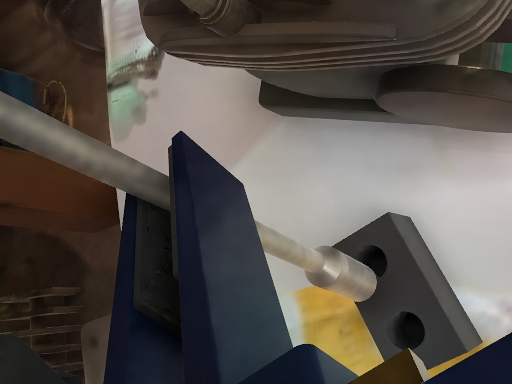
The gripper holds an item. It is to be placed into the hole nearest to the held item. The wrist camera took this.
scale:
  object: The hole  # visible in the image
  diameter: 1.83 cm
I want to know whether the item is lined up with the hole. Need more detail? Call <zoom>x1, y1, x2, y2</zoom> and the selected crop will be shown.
<zoom>280, 200, 450, 370</zoom>
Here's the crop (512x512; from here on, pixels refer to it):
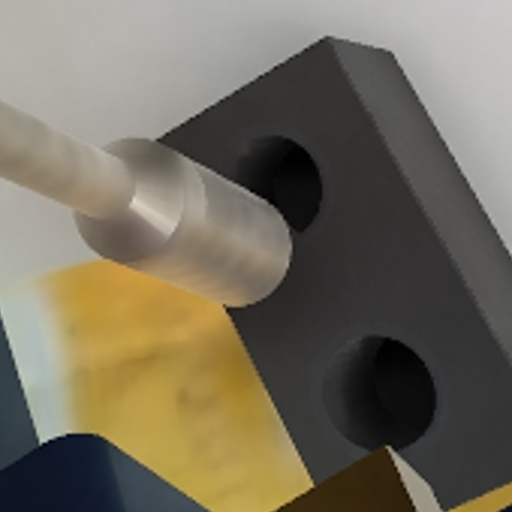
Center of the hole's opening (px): (269, 189)
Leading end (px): (238, 250)
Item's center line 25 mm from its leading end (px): (163, 217)
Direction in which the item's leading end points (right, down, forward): [0.56, 0.31, 0.77]
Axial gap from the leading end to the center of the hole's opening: 0.0314 m
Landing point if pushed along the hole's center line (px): (311, 244)
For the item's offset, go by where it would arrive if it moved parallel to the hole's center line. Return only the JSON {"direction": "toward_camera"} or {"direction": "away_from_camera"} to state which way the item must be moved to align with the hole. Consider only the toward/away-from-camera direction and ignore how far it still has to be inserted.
{"direction": "away_from_camera"}
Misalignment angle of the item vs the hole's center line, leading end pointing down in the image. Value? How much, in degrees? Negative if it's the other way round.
12.1
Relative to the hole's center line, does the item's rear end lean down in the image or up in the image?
Up
